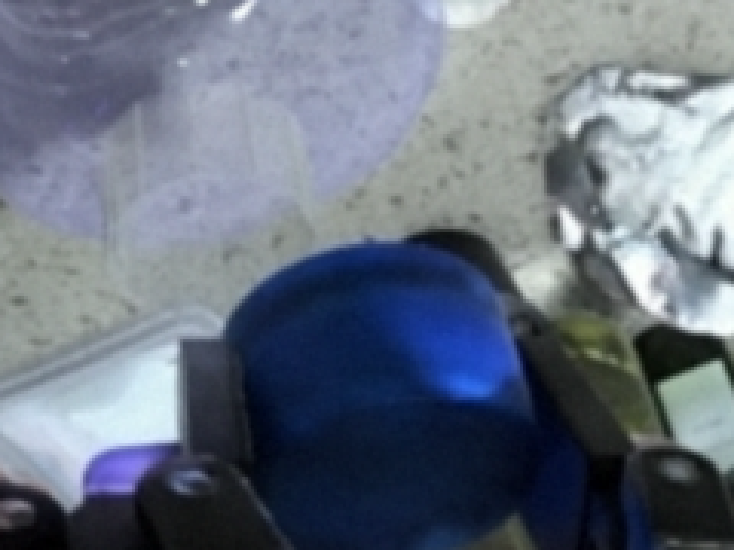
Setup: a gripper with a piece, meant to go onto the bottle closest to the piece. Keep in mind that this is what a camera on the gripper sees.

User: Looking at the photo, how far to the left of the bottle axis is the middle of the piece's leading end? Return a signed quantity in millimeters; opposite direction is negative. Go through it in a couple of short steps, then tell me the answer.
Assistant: Leading end at [360, 339], bottle at [213, 252]
Gap along the axis ≈ 28.1 mm
Pushed straight on, it lands at [331, 203]
Its miss has a component of 124.3 px to the right
Scale that way ≈ 6.2 px/mm
Offset = 124.3 / 6.2 = 20.0 mm
Answer: -20.0
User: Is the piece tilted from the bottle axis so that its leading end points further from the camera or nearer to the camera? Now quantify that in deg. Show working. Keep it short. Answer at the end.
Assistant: If it were straight, the piece would be seen about 52° from end-on
It's seen about 51° from end-on
Its rear end leans 52 - 51 = 1° nearer to the camera, so its leading end points further from the camera
Answer: Further, 1°
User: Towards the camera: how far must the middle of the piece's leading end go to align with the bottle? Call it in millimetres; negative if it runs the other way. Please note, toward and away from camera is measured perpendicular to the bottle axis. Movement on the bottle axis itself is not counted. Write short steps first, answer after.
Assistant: Leading end at [360, 339], bottle at [213, 252]
Gap along the axis ≈ 28.1 mm
Pushed straight on, it lands at [331, 203]
Its miss has a component of 28.3 px nearer to the camera
Scale that way ≈ 4.31 px/mm
Offset = 28.3 / 4.31 = 6.6 mm
Answer: -6.6
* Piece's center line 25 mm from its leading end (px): [388, 485]
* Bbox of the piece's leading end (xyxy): [217, 237, 501, 424]
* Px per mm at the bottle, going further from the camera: 4.2
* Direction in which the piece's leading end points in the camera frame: [-0.05, -0.73, 0.68]
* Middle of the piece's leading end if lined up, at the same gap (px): [229, 389]
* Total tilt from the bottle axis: 1°
